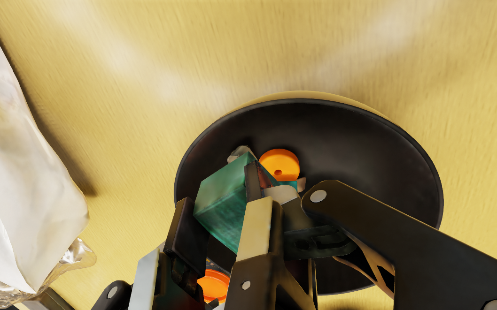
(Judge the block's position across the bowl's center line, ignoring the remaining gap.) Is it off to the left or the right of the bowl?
left

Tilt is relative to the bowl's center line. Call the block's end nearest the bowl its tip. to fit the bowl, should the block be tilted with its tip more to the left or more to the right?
right

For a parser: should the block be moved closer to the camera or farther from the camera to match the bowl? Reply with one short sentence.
It should be moved farther from the camera.

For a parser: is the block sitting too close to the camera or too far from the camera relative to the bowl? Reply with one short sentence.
It is too close to the camera.

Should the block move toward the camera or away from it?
away

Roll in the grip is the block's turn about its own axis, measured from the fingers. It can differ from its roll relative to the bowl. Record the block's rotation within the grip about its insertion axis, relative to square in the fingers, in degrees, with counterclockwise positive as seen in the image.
+8.8°
